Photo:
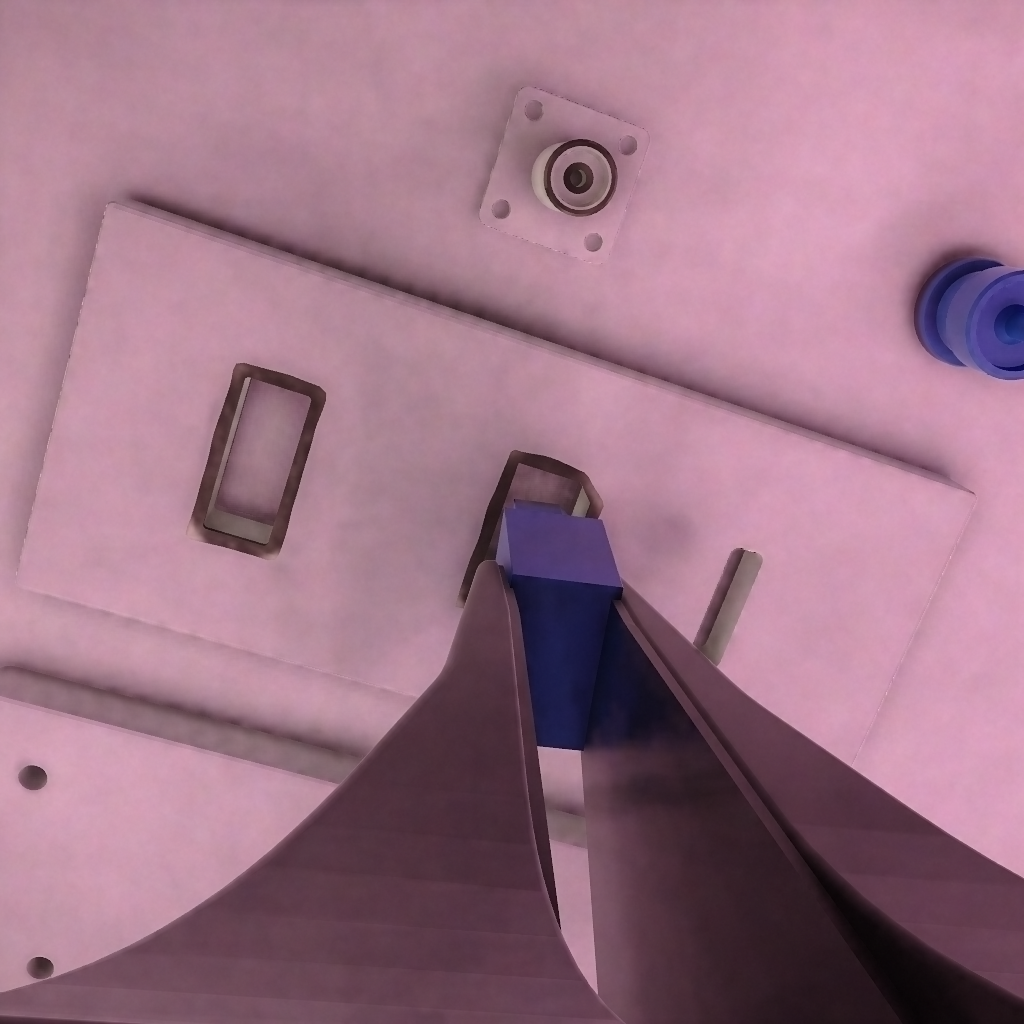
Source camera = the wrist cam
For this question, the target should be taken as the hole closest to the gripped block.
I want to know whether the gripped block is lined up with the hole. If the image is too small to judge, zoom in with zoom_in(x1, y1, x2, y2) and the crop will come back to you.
zoom_in(360, 390, 710, 740)
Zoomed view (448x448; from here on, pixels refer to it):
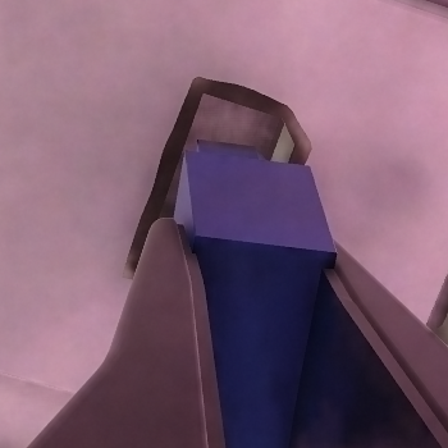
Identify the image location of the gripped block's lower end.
(222, 219)
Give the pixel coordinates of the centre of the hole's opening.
(221, 196)
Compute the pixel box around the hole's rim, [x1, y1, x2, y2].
[143, 95, 293, 287]
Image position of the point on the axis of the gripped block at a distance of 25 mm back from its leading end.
(244, 346)
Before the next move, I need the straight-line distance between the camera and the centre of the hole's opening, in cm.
14.8 cm
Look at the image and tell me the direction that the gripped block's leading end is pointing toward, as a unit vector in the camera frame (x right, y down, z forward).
[-0.05, -0.40, 0.92]
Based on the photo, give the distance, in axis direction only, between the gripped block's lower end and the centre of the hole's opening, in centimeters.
0.2 cm
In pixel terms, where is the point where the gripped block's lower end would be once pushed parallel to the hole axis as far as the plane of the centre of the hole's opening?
(221, 214)
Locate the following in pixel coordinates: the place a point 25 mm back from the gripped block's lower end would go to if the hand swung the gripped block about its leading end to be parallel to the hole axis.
(252, 316)
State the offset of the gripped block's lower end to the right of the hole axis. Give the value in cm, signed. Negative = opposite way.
-0.1
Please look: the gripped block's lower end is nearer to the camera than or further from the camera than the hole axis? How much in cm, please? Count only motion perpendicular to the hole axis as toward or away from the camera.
further, 0.2 cm
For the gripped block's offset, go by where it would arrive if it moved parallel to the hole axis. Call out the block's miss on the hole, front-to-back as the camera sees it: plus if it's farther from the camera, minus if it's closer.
+2 mm
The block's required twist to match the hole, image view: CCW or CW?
CW
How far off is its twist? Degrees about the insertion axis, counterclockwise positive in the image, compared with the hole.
+10.6
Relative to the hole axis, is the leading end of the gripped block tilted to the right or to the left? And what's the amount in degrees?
right, 3.3°
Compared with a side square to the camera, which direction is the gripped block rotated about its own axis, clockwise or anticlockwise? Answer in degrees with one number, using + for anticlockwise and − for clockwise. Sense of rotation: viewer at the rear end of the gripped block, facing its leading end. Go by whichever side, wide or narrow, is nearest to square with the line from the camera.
-18.0
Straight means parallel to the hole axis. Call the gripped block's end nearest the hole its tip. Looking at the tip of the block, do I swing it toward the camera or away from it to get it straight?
Away
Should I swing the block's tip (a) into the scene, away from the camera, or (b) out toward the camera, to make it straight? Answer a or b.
a
